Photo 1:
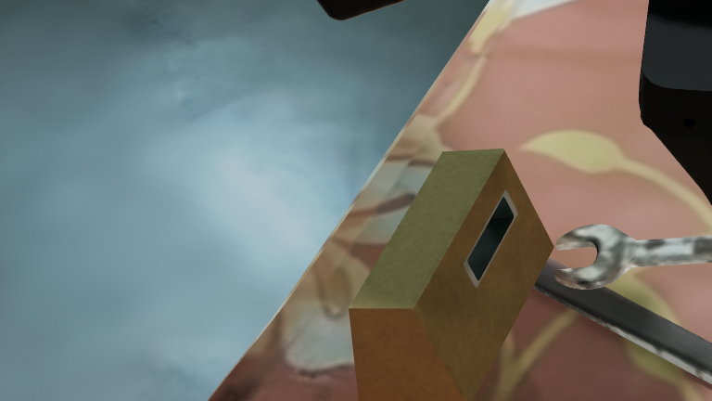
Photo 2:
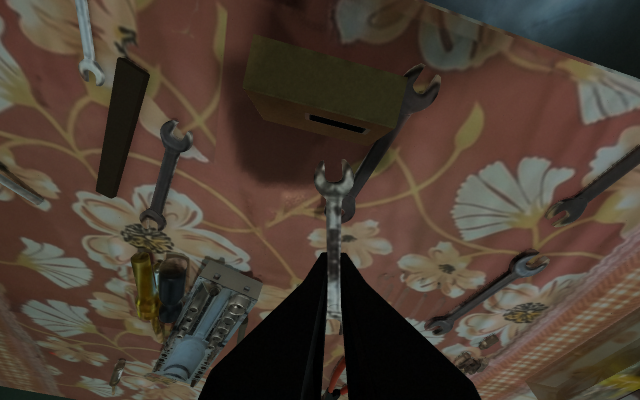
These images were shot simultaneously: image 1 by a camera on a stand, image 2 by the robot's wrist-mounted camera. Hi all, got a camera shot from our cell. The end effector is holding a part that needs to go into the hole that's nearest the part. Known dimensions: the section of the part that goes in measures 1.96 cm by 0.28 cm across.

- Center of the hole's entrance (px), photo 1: (491, 238)
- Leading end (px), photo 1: (554, 259)
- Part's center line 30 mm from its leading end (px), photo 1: (672, 252)
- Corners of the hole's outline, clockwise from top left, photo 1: (503, 195), (514, 216), (478, 282), (466, 261)
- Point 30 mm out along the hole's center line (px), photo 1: (594, 235)
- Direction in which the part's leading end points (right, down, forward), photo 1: [-0.94, 0.07, 0.33]
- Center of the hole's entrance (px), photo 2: (337, 124)
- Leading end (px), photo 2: (333, 159)
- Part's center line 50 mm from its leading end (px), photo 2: (333, 254)
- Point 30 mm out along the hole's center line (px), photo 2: (320, 192)
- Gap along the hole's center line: 13 mm
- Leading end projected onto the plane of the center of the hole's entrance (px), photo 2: (339, 132)
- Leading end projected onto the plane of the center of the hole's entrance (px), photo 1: (511, 259)

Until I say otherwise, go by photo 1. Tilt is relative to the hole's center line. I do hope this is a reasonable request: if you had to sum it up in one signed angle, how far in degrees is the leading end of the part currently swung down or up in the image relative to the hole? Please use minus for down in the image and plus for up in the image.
-2.3°

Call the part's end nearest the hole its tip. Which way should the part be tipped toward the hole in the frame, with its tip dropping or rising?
rising

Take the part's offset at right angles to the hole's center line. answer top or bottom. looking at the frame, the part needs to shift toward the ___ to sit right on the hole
top

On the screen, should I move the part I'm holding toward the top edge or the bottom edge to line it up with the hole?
top

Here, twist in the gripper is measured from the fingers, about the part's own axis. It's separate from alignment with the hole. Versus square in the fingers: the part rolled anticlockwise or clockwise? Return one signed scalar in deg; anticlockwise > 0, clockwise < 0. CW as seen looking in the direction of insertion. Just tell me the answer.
1.2

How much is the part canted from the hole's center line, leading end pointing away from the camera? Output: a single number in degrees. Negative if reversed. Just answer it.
-17.2

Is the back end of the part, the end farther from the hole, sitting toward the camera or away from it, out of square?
Away from it

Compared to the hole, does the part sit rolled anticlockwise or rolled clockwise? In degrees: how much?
Anticlockwise, 6.6 degrees

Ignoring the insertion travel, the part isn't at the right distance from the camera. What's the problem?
It's too far from the camera.

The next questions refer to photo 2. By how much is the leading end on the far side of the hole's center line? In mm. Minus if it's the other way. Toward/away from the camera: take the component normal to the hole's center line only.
11

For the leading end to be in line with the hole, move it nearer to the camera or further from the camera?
Nearer
